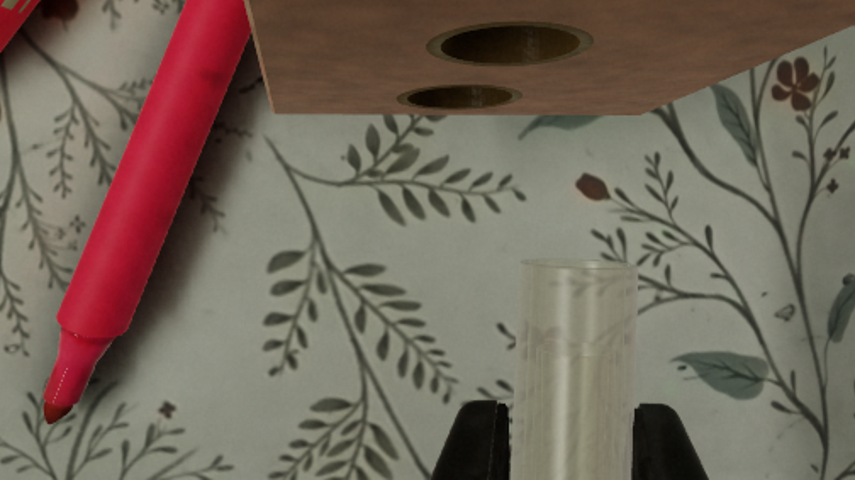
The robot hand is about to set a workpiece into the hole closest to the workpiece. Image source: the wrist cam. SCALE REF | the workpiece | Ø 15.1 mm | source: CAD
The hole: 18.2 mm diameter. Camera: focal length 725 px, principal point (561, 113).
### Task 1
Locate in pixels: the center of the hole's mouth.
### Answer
(510, 46)

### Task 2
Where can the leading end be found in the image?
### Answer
(579, 263)

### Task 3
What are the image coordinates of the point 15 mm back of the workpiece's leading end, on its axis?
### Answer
(574, 385)

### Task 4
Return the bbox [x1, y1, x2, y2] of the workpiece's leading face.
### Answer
[519, 258, 638, 268]

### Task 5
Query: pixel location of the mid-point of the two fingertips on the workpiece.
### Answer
(568, 443)

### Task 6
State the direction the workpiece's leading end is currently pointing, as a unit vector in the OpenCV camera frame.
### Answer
[0.04, -0.99, 0.13]

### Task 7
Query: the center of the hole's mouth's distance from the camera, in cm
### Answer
9.6 cm

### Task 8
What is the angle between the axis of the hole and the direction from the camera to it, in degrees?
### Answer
74.6°

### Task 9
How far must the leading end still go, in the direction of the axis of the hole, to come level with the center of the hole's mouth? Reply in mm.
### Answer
28 mm

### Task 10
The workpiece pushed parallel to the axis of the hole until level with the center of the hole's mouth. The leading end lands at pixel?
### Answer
(566, 47)

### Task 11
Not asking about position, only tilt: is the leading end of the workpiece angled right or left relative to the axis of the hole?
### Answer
right

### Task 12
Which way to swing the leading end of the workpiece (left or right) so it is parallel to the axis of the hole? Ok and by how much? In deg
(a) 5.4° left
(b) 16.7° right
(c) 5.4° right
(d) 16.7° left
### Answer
a

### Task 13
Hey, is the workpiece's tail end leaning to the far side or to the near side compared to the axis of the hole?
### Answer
far side

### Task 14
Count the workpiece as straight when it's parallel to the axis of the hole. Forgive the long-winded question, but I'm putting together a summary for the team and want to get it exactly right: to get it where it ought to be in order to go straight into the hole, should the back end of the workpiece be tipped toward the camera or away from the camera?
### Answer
Toward
